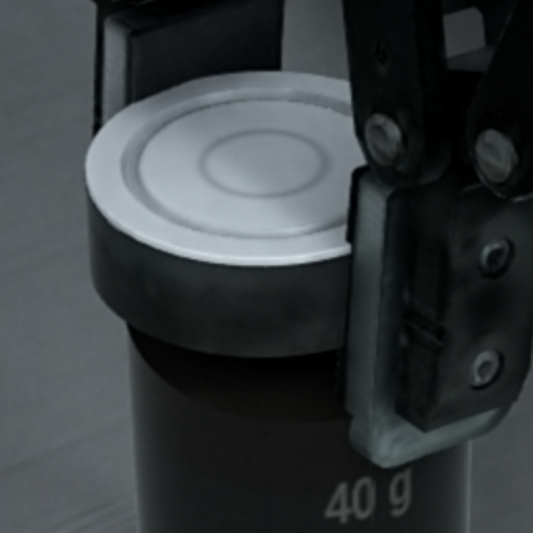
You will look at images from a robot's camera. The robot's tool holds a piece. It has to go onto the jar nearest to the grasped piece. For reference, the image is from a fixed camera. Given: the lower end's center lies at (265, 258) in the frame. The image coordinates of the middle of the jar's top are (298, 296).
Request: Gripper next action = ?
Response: Swing the piece's upper end 10° toward the viewer, pivoting on its lower end. Shift the piece 3.7 mm to the right and 2.5 mm toward the viewer. Then guide it straight on.
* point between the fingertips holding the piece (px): (302, 371)
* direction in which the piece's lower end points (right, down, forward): [-0.01, 0.80, 0.60]
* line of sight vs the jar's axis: 47°
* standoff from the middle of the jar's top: 3.8 mm
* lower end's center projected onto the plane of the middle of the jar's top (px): (266, 282)
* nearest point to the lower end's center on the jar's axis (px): (298, 272)
